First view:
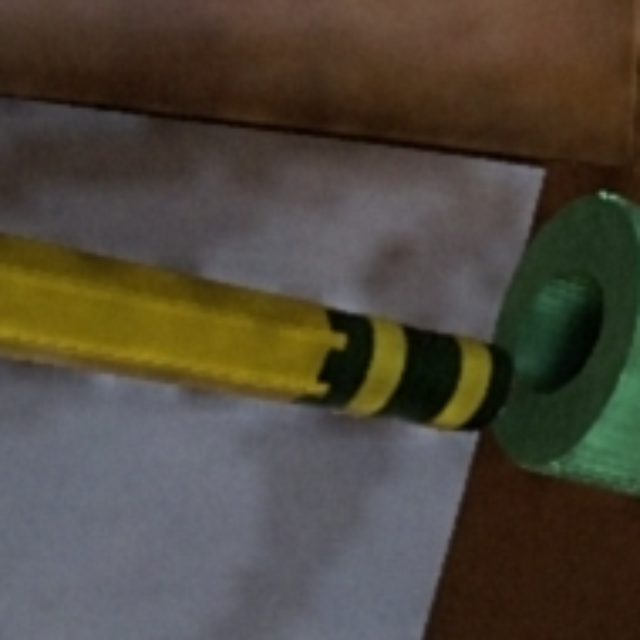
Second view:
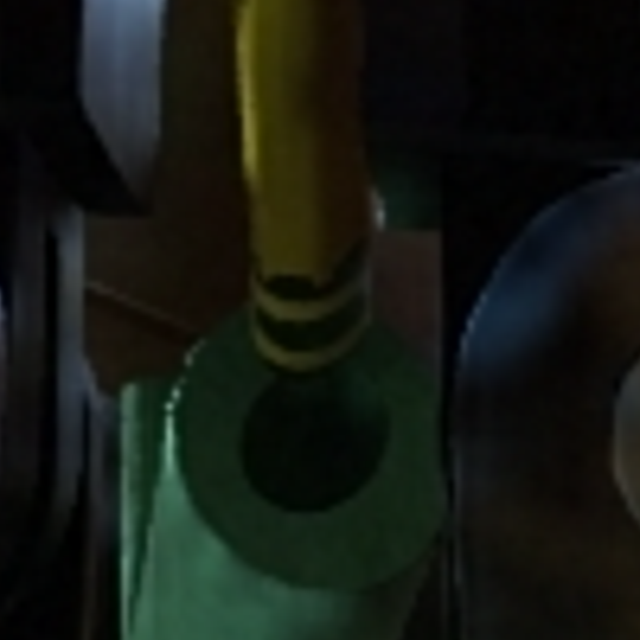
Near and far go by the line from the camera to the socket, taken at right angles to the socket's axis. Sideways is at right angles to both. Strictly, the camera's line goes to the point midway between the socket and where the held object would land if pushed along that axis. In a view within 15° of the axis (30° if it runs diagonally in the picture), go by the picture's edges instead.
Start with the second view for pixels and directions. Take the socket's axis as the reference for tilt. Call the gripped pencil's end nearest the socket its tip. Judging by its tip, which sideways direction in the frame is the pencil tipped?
Right
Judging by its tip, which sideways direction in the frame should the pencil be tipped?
Left
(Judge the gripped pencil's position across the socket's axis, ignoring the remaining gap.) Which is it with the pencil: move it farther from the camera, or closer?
Move it closer to the camera, 5 mm.
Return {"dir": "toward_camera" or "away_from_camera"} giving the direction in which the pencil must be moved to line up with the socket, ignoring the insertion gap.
{"dir": "toward_camera"}
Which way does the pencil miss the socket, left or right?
left
